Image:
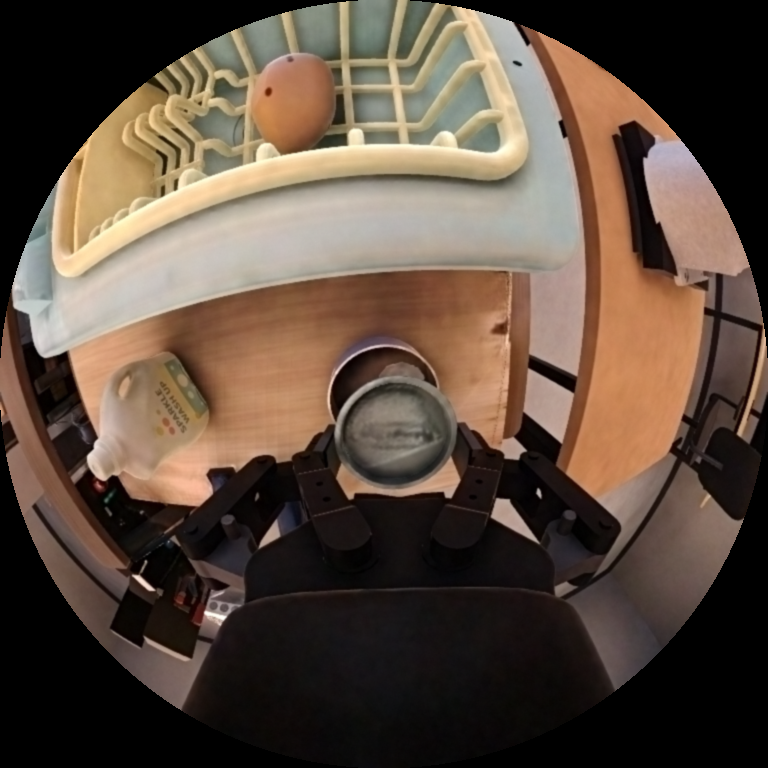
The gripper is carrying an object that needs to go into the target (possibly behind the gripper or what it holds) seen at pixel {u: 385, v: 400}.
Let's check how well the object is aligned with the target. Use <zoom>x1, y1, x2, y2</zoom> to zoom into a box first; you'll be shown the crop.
<zoom>260, 270, 500, 510</zoom>
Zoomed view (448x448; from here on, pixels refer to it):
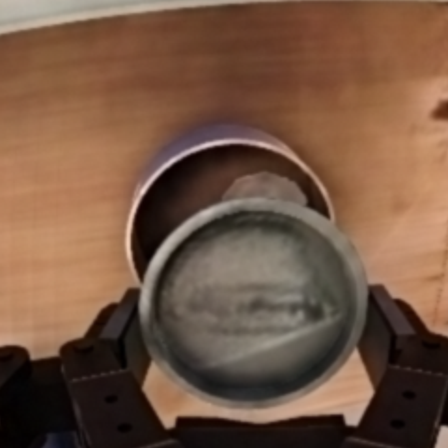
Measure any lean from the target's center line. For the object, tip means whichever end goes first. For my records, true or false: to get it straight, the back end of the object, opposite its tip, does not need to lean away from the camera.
False
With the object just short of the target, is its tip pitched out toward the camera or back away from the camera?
Back away from the camera
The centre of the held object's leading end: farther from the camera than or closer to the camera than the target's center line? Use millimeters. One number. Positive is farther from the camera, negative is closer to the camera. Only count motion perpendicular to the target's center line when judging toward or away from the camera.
17.0
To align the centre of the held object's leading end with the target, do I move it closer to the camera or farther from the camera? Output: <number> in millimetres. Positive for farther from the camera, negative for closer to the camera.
-17.0
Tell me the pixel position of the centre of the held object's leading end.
[253, 302]
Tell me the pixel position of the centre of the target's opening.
[233, 244]
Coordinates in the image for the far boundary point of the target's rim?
[257, 326]
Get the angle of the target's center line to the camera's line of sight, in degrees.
25°
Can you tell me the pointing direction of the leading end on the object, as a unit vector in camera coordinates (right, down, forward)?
[-0.08, -0.22, 0.97]
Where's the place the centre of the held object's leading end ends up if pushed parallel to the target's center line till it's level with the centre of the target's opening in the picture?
[250, 292]
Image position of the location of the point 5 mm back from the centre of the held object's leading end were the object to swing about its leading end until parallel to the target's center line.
[256, 311]
